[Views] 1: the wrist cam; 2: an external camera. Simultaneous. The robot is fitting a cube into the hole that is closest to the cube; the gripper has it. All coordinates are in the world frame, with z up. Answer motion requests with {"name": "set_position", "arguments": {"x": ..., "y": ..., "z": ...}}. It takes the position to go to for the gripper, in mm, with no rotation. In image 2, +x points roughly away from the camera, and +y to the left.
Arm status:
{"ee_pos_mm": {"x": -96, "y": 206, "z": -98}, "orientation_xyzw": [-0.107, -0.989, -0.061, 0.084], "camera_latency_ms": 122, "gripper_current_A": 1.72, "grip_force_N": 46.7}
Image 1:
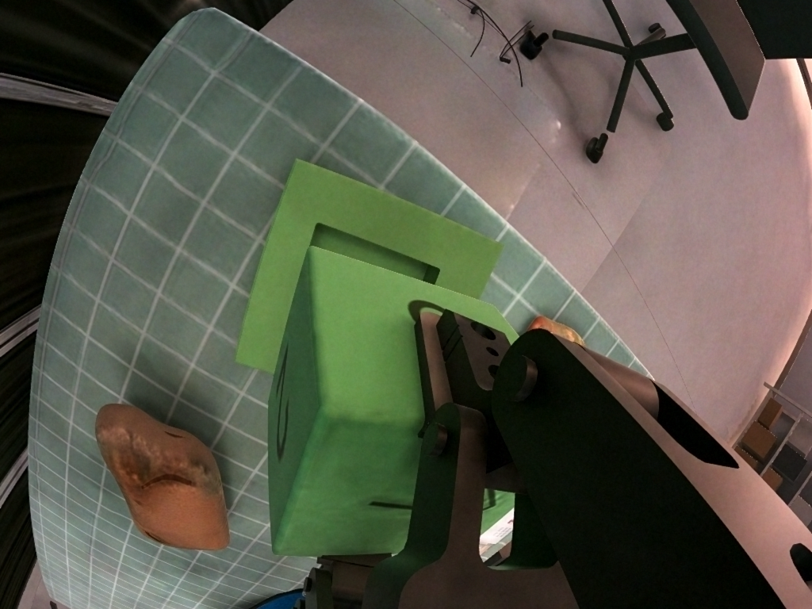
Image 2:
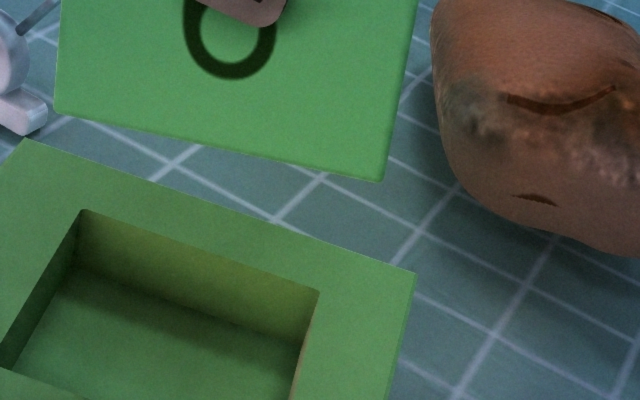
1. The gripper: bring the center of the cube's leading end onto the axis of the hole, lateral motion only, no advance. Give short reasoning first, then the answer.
Now at {"x": -96, "y": 206, "z": -98}
Move by {"x": 9, "y": 3, "z": 0}
x: -96 + 9 = -87
y: 206 + 3 = 209
z: -98 + 0 = -98
=> {"name": "set_position", "arguments": {"x": -87, "y": 209, "z": -98}}

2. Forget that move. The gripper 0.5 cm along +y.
{"name": "set_position", "arguments": {"x": -96, "y": 211, "z": -98}}
